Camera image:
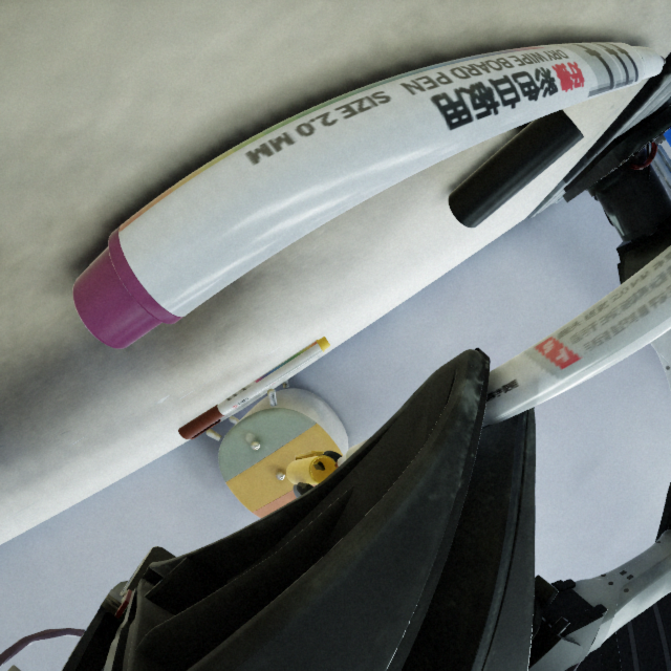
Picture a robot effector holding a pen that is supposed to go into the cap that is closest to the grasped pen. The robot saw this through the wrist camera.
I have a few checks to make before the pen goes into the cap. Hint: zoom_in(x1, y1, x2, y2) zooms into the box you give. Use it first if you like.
zoom_in(290, 420, 400, 530)
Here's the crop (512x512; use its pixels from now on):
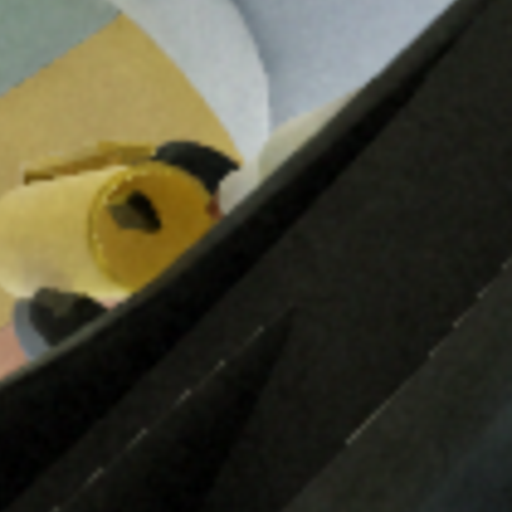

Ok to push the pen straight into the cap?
Not yet. Swing the pen's rear end 6° down in the image and 12° toward the camera, pivoting on its leading end. Shift the pen 2.6 mm toward the camera. Then guide it straight in.

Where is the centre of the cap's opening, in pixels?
[154, 229]

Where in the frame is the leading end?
[212, 210]

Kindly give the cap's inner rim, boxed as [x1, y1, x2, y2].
[96, 171, 211, 288]

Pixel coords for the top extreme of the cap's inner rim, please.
[146, 171]

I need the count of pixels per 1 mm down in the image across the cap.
12.6

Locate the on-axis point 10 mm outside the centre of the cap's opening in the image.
[195, 224]

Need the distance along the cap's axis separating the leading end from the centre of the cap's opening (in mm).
6.6 mm

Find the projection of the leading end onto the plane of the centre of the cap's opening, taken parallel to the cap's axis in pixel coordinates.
[184, 214]
